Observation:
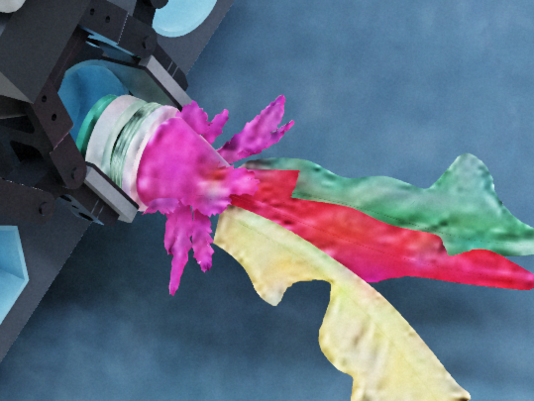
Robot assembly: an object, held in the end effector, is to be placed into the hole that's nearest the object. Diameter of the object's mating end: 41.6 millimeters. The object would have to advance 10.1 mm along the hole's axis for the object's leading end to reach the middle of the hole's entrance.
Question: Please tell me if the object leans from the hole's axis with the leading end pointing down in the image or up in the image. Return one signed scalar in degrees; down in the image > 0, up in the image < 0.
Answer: 0

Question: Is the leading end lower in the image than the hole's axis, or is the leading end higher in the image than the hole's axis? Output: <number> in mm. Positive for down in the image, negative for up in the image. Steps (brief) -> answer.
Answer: Leading end at x=98, y=136, hole at x=84, y=124
Gap along the axis ≈ 10.1 mm
Pushed straight in, it lands at x=80, y=129
Its miss has a component of 6.9 px down in the image
Scale that way ≈ 2.57 px/mm
Offset = 6.9 / 2.57 = 2.7 mm
Answer: 2.7

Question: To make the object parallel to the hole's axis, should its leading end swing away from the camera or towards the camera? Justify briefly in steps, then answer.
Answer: Leading end at x=98, y=136
50 mm back along its center line: x=210, y=179
If it were straight, that would be at x=192, y=172
The difference has a component of 22.9 px away from the camera
At about 1.68 px/mm, that's 22.9 / 1.68 = 13.6 mm
Its back end leans asin(13.6 / 50) = 16° that way, so its leading end points towards the camera
Answer: Away

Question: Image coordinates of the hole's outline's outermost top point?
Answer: x=104, y=67

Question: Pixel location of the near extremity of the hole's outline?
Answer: x=44, y=109

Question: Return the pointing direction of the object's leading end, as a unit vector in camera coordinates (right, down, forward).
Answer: [-0.88, -0.35, 0.33]
